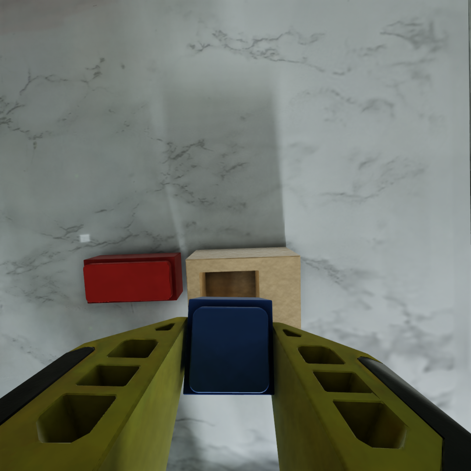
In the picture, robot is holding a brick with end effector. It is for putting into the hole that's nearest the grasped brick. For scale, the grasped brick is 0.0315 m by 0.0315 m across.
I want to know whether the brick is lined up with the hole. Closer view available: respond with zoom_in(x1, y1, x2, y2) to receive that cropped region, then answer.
zoom_in(100, 221, 350, 471)
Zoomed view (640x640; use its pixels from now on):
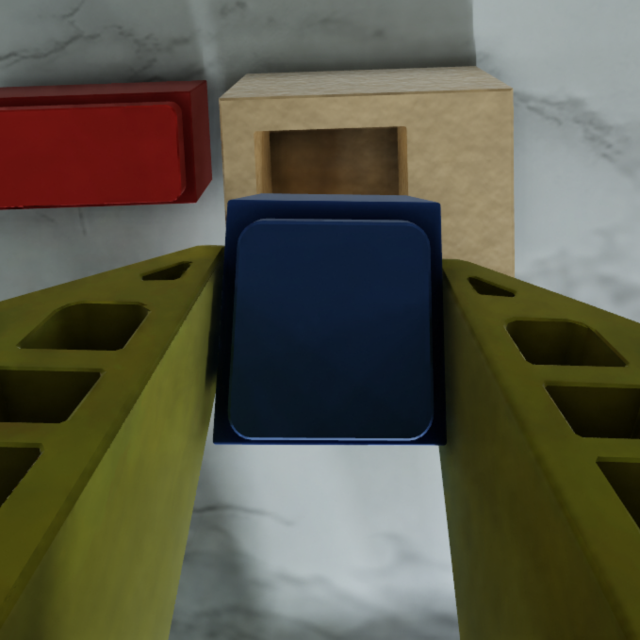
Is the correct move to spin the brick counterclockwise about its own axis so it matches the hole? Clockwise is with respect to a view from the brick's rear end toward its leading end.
Yes
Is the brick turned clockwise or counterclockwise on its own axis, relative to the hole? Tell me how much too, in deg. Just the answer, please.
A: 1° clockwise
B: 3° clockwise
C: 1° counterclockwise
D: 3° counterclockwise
B
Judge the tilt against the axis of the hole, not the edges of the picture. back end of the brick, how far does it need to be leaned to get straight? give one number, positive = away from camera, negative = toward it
+19°
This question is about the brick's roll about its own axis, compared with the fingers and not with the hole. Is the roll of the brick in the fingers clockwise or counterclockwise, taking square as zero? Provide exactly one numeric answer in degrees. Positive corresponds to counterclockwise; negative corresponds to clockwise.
1
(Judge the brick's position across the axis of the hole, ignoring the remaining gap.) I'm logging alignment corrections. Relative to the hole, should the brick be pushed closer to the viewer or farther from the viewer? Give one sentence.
It should be pushed closer to the viewer.
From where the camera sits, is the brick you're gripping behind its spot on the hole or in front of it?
Behind
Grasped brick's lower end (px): (332, 273)
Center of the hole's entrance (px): (332, 203)
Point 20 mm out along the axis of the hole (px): (330, 239)
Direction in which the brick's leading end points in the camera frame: [-0.02, 0.24, 0.97]
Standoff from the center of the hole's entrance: 20.9 mm
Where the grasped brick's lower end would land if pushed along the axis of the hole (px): (334, 230)
